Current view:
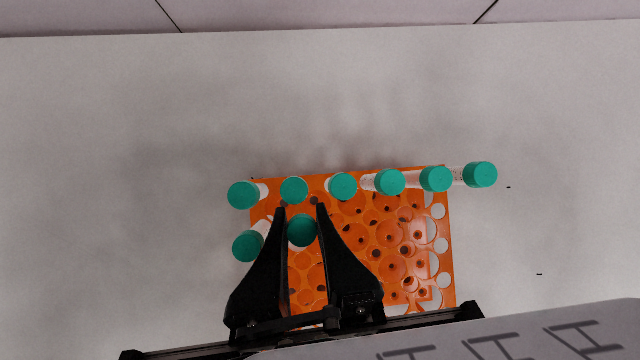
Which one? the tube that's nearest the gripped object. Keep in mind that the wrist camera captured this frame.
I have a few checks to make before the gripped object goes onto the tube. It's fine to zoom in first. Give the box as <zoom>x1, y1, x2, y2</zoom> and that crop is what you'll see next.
<zoom>250, 190, 350, 290</zoom>
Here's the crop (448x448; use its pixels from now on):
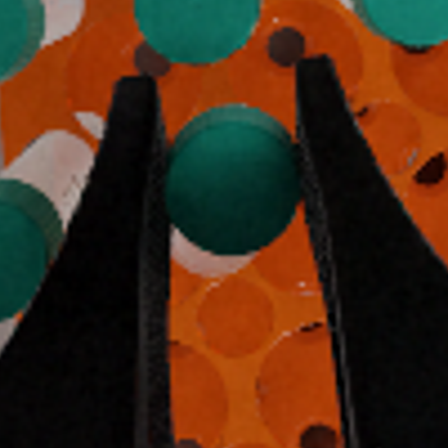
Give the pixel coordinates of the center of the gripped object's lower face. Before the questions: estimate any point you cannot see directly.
[233, 172]
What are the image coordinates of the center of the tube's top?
[214, 223]
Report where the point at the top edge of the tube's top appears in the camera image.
[214, 171]
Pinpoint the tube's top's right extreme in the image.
[266, 222]
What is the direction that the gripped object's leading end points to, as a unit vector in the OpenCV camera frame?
[-0.07, 0.00, 1.00]
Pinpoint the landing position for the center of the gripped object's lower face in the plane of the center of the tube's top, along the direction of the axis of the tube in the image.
[233, 168]
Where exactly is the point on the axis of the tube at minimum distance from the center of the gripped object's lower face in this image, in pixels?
[213, 228]
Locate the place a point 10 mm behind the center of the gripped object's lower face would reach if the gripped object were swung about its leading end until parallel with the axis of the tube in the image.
[233, 187]
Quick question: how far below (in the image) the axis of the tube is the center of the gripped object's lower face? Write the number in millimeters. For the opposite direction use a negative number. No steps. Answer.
-8.7
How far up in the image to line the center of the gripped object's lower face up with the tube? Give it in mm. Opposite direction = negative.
-8.7
